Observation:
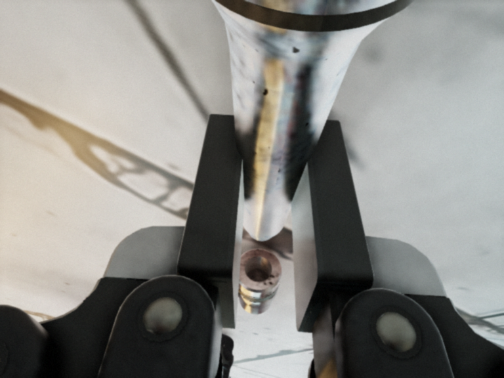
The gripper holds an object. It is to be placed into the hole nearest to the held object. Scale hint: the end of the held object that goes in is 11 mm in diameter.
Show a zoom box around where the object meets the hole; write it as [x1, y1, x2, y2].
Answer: [170, 140, 400, 370]
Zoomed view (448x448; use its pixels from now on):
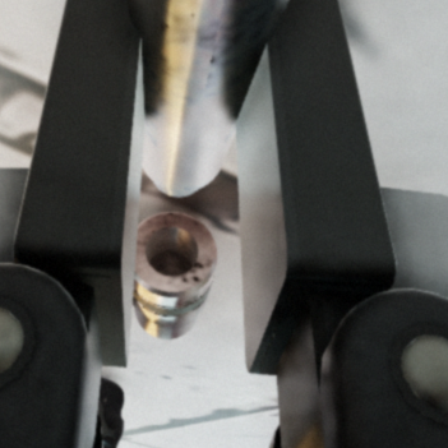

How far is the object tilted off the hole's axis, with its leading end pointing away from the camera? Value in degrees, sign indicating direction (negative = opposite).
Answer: 16.8

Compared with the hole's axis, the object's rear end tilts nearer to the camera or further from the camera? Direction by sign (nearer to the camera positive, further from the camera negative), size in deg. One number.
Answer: 16.8

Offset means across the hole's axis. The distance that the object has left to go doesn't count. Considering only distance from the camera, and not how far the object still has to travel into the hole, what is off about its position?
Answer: It is too far from the camera

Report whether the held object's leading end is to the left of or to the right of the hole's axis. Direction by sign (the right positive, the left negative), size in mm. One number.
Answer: 0

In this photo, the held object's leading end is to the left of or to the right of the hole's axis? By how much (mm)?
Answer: 0 mm
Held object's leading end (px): (178, 169)
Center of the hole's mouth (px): (171, 251)
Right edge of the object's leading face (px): (206, 172)
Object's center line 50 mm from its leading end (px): (194, 66)
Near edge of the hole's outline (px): (169, 276)
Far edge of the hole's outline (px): (174, 226)
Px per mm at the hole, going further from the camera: 3.9
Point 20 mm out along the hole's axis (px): (175, 211)
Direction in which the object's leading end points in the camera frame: [-0.01, 0.36, 0.93]
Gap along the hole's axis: 35 mm
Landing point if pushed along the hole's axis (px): (171, 245)
